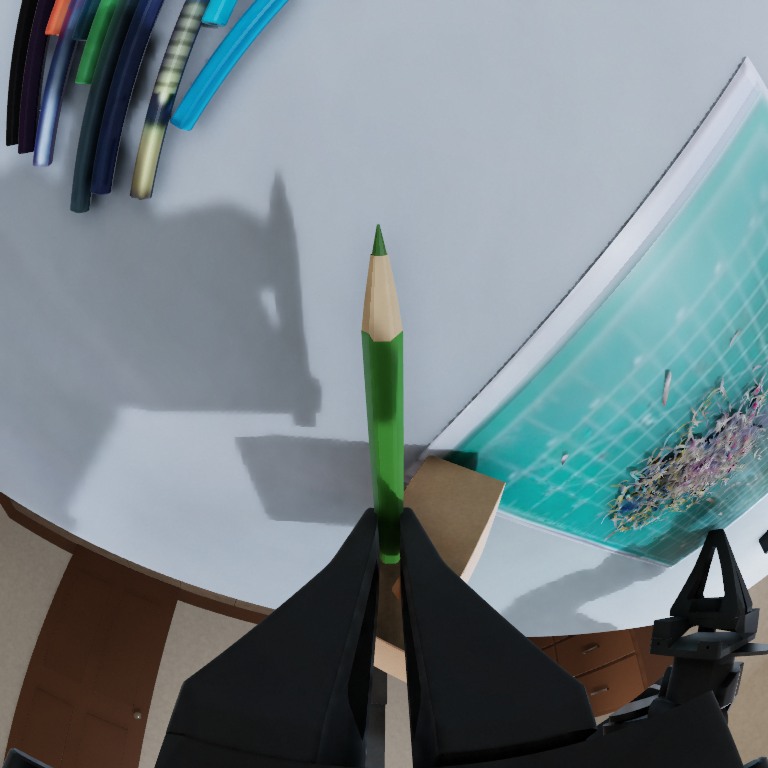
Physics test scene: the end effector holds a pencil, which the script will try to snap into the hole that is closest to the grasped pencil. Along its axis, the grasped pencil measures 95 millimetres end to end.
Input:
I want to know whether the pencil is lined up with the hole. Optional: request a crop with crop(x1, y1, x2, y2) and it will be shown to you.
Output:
crop(340, 500, 490, 650)
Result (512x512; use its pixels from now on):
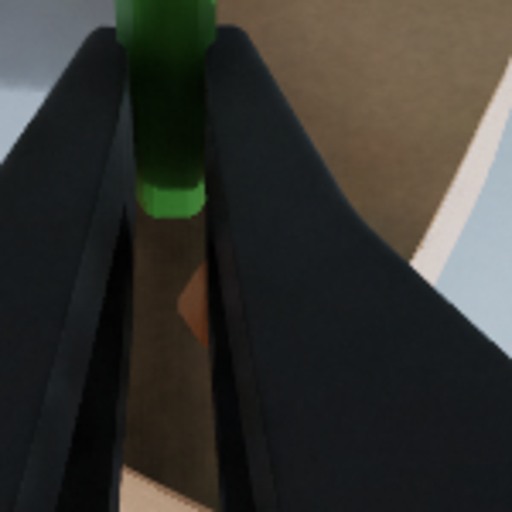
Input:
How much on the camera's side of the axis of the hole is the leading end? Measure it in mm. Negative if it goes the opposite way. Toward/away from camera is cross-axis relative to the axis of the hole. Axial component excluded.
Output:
-8.2
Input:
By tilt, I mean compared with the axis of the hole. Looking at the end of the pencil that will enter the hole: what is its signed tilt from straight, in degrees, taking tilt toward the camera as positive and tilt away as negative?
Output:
4°
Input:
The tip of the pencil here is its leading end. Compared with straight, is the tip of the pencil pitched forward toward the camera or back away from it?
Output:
The tip is pitched forward toward the camera.
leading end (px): (172, 187)
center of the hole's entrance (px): (236, 303)
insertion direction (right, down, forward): [0.03, 0.80, 0.59]
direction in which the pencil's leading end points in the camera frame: [0.03, 0.84, 0.53]
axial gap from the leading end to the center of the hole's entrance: 9.1 mm
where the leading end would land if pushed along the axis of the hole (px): (174, 229)
